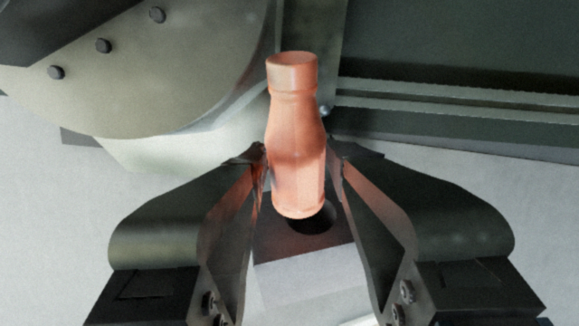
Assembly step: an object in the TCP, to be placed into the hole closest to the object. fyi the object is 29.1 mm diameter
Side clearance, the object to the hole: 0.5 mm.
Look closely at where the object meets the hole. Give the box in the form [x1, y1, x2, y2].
[170, 0, 470, 300]
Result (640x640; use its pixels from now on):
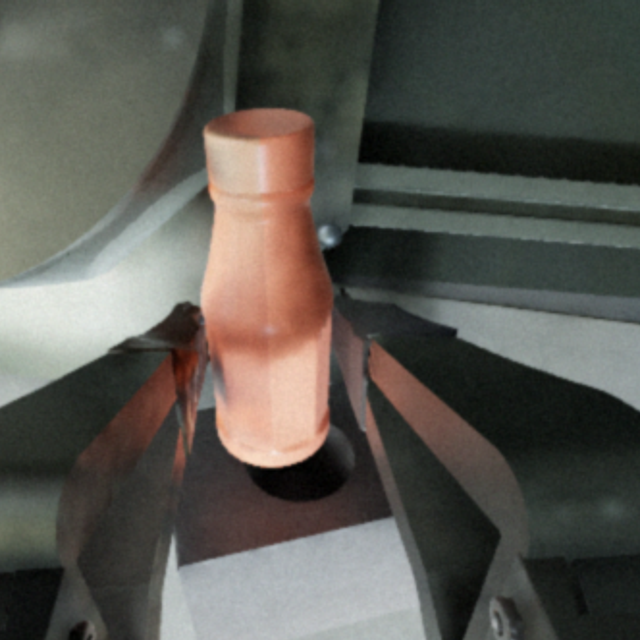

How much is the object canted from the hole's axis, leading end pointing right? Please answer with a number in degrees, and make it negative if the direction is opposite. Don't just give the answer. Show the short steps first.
Leading end at [273, 425]
50 mm back along its center line: [264, 255]
If it were straight, that would be at [264, 254]
The difference has a component of 0.7 px left
At about 4.91 px/mm, that's 0.7 / 4.91 = 0.1 mm
Its tail end leans asin(0.1 / 50) = 0° that way
Final answer: 0

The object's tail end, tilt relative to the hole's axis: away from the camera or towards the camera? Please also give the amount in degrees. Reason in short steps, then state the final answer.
If it were straight, the object would be seen about 44° from end-on
It's seen about 43° from end-on
Its tail end leans 44 - 43 = 1° towards the camera, so its leading end points away from the camera
Final answer: 1° towards

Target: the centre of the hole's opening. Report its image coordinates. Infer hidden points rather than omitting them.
[298, 455]

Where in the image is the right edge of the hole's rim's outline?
[354, 454]

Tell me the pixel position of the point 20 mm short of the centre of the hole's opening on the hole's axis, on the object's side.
[298, 402]

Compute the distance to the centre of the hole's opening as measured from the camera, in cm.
14.9 cm

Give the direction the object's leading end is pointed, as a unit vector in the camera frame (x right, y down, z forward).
[0.06, 0.78, 0.62]

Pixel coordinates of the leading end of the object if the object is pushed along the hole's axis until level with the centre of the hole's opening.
[274, 454]
